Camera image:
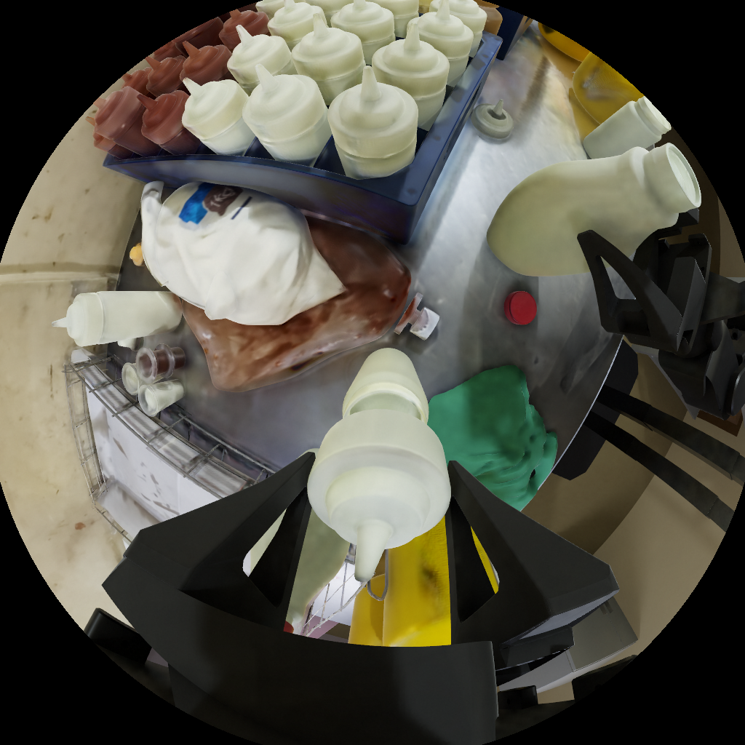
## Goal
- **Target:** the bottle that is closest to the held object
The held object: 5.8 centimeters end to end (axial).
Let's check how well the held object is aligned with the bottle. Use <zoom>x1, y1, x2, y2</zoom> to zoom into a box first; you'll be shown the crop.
<zoom>210, 310, 570, 670</zoom>
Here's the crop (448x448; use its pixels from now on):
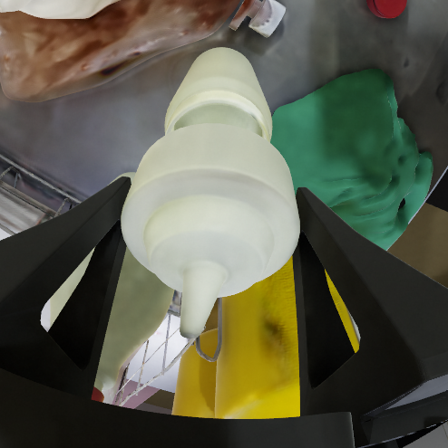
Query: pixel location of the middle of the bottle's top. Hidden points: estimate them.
(216, 151)
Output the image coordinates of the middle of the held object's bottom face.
(213, 191)
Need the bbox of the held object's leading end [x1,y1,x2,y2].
[137, 122, 291, 243]
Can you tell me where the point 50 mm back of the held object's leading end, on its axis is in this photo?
(200, 317)
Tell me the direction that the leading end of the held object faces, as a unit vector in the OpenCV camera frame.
[0.08, -0.33, 0.94]
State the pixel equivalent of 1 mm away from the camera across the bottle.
2.0
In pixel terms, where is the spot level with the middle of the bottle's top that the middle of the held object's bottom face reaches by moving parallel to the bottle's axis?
(217, 145)
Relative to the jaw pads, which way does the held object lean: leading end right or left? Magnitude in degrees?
0°
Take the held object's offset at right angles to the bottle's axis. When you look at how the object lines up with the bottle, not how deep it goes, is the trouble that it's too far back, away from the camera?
No
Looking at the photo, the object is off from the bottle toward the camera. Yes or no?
Yes
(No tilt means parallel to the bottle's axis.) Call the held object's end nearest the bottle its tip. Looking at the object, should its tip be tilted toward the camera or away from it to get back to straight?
away
